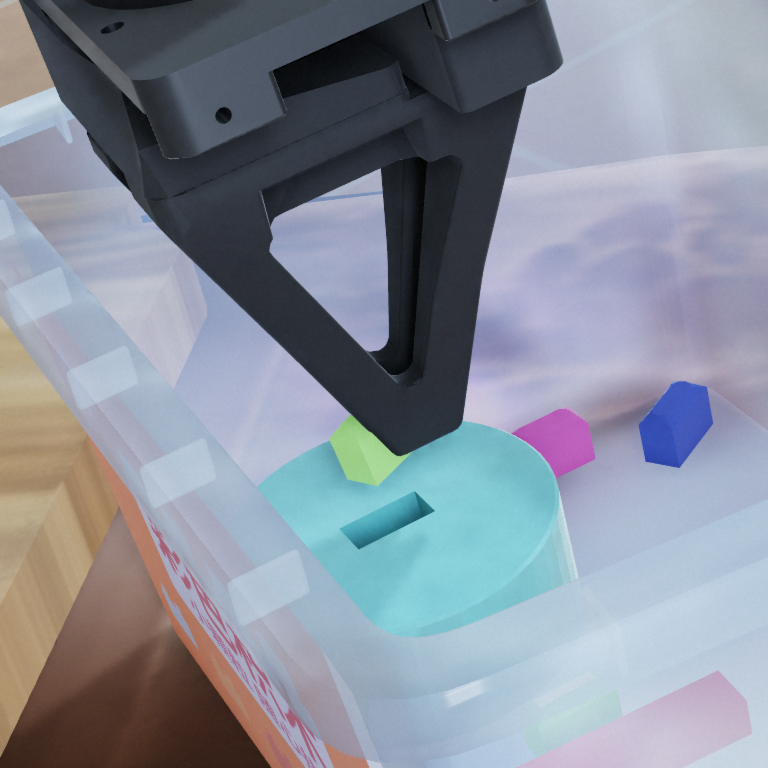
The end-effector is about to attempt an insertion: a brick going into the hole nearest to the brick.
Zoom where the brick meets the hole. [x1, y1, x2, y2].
[330, 370, 550, 590]
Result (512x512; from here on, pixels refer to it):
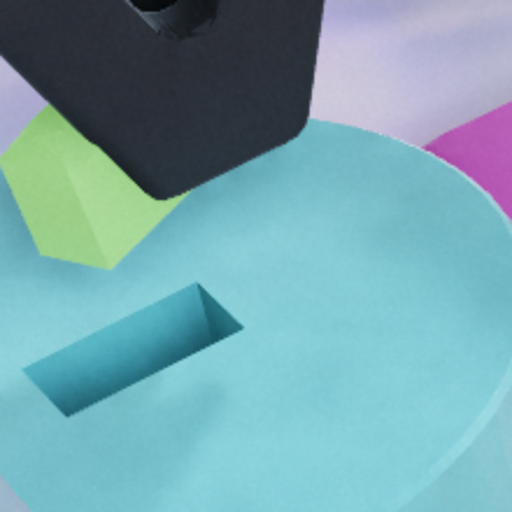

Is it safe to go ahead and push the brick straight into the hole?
No. Tilt the brick's back end 7.1° right and 3.2° toward the camera, pivoting on its leading end. Twist it 21.9° clockwise, as seen from its back end. Shift the brick 3.6 mm left and 1.0 mm toward the camera. Then guide it straight in.
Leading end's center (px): (137, 201)
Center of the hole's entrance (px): (132, 348)
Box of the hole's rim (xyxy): [20, 281, 245, 418]
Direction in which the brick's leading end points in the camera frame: [0.34, 0.80, 0.49]
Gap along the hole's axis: 13.2 mm
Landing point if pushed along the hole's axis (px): (172, 330)
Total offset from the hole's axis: 3.7 mm
